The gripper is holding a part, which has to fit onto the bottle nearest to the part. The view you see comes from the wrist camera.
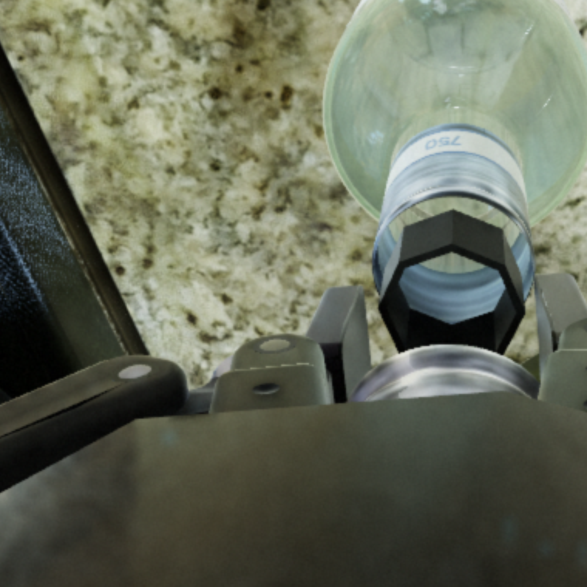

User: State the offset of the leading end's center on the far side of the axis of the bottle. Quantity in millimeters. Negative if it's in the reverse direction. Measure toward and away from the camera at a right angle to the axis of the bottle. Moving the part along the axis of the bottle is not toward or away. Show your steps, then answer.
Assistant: Leading end at (449, 426), bottle at (451, 310)
Gap along the axis ≈ 30.5 mm
Pushed straight on, it lands at (452, 320)
Its miss has a component of 10.1 px farther from the camera
Scale that way ≈ 5.33 px/mm
Offset = 10.1 / 5.33 = 1.9 mm
Answer: 1.9

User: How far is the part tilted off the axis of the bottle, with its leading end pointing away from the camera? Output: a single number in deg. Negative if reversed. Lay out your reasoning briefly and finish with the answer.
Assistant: Leading end at (449, 426)
10 mm back along its center line: (450, 479)
If it were straight, that would be at (448, 471)
The difference has a component of 8.8 px farther from the camera
At about 6.41 px/mm, that's 8.8 / 6.41 = 1.4 mm
Its tail end leans asin(1.4 / 10) = 8° that way, so its leading end points closer to the camera
Answer: -8

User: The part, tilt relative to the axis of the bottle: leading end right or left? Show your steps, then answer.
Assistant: Leading end at (449, 426)
10 mm back along its center line: (450, 479)
If it were straight, that would be at (448, 471)
The difference has a component of 2.6 px right
At about 7.8 px/mm, that's 2.6 / 7.8 = 0.3 mm
Its tail end leans asin(0.3 / 10) = 2° that way, so its leading end points left
Answer: Left
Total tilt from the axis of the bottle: 8 deg
